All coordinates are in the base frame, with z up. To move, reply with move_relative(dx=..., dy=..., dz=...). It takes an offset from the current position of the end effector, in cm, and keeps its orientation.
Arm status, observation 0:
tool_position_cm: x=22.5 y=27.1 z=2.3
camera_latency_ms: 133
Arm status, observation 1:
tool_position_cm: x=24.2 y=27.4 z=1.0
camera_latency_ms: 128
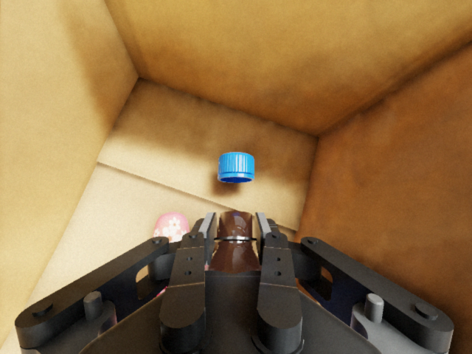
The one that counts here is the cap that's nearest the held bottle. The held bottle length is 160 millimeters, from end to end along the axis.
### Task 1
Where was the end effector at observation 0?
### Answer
x=22.5 y=27.1 z=2.3

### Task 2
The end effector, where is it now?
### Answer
x=24.2 y=27.4 z=1.0
